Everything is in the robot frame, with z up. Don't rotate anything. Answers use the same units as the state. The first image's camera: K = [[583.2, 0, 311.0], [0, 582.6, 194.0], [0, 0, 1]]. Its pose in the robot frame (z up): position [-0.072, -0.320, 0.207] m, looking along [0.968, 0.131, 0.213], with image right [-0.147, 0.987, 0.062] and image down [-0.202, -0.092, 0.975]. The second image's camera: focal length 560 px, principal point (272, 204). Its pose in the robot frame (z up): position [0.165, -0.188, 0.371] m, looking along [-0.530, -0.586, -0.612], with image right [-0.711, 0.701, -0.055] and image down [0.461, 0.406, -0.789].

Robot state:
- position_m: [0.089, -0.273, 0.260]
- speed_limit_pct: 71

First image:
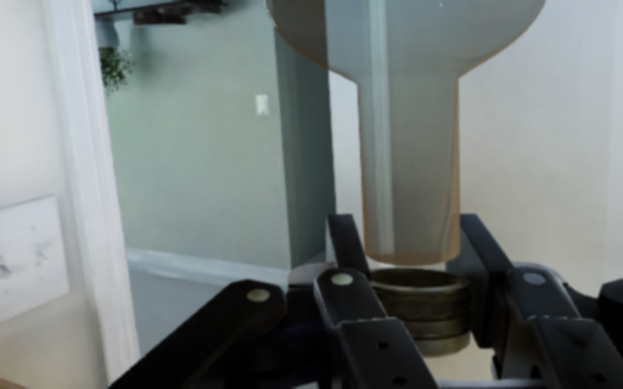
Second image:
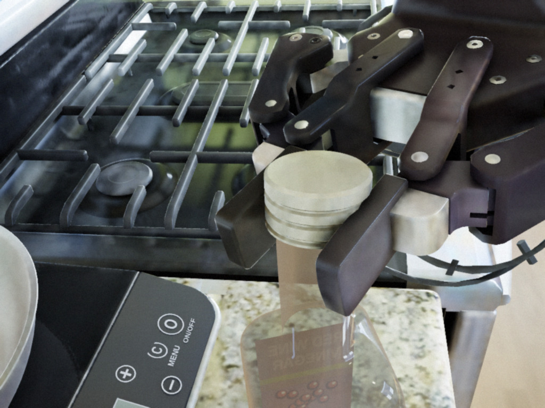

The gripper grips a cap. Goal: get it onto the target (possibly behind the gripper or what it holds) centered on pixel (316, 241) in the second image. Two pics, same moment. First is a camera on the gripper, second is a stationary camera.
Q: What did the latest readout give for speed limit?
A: 71%
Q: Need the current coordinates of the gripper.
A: [0.089, -0.273, 0.260]
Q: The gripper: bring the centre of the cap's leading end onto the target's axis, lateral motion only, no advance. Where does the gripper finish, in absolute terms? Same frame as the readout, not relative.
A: [0.090, -0.273, 0.260]
